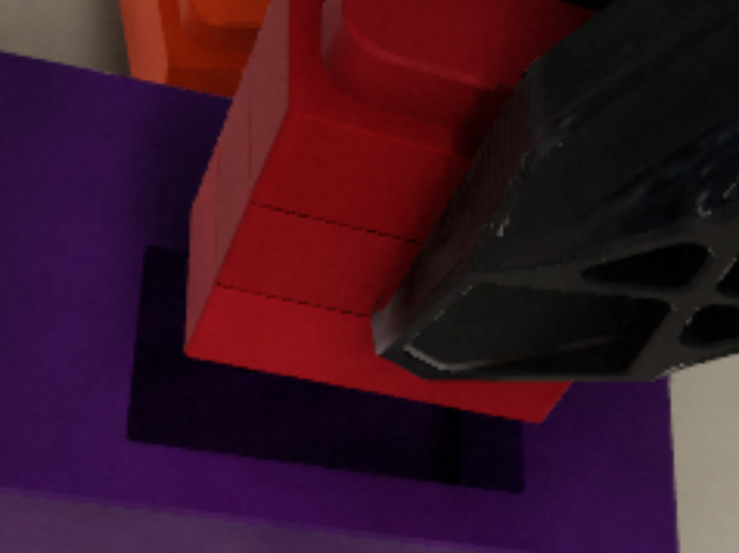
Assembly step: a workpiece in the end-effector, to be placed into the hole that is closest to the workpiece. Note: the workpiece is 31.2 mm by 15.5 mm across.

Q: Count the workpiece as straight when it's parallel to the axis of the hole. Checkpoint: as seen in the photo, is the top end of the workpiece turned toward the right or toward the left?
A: right
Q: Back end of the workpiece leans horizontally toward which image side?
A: Right
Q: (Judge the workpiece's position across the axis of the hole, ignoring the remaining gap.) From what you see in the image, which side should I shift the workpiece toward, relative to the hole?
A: The left
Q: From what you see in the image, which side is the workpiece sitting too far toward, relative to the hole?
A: The right
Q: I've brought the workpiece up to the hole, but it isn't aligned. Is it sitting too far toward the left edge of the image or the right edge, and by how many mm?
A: The right edge, 0.7 mm
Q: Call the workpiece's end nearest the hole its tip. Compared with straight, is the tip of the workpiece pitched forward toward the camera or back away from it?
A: The tip is pitched forward toward the camera.
